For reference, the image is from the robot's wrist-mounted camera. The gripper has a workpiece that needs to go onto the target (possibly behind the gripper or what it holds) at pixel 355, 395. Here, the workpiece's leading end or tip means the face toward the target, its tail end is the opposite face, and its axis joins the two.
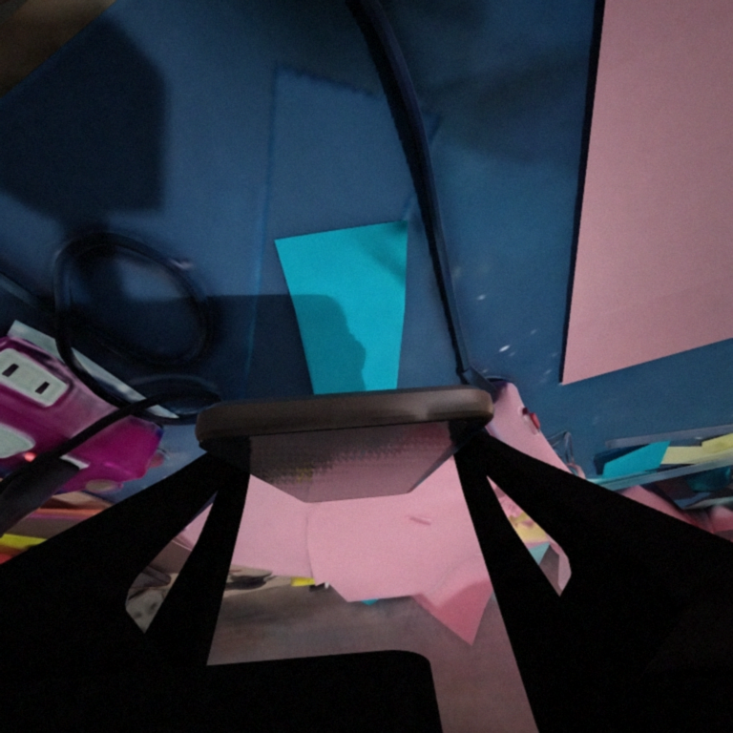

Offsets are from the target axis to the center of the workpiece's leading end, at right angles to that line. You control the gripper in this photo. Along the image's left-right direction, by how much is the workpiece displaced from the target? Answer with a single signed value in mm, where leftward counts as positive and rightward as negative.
+2.6 mm

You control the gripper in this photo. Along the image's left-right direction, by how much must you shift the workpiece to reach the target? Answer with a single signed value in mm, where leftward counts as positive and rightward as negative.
-2.6 mm

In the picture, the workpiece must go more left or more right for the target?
More right

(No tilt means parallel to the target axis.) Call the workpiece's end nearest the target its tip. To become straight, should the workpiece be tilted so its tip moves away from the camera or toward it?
It should be tilted so its tip moves away from the camera.

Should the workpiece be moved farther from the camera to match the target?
Yes

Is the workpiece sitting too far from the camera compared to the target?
No
